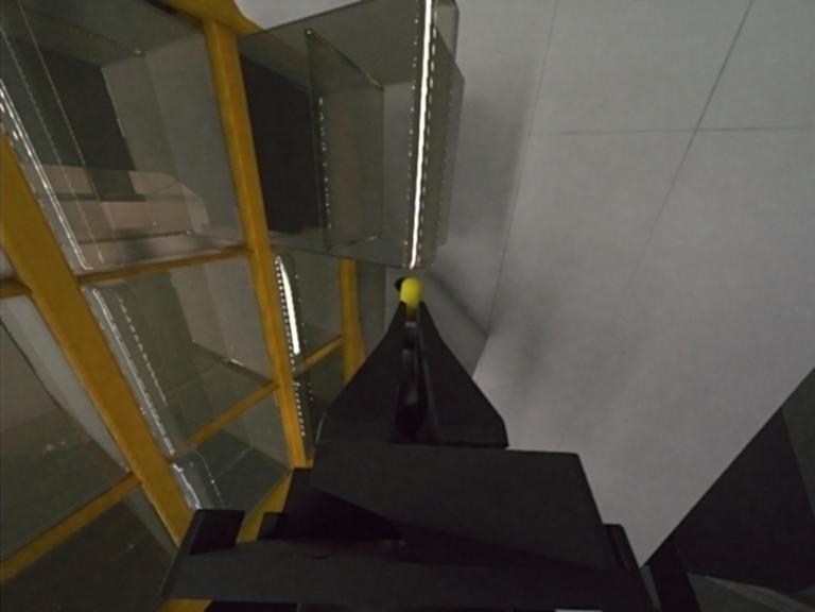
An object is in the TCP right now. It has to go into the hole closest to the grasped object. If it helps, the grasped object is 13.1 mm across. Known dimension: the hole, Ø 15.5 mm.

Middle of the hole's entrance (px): (409, 337)
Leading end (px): (410, 314)
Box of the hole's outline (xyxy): [396, 328, 422, 348]
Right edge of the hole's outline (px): (422, 338)
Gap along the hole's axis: 18.1 mm
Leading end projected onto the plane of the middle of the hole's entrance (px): (409, 334)
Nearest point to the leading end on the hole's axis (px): (410, 317)

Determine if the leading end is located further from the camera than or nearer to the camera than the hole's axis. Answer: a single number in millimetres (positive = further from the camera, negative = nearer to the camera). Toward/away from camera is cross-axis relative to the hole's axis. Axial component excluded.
+2.9

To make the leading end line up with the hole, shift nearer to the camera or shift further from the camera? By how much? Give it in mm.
2.9 mm nearer
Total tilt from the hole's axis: 1 deg
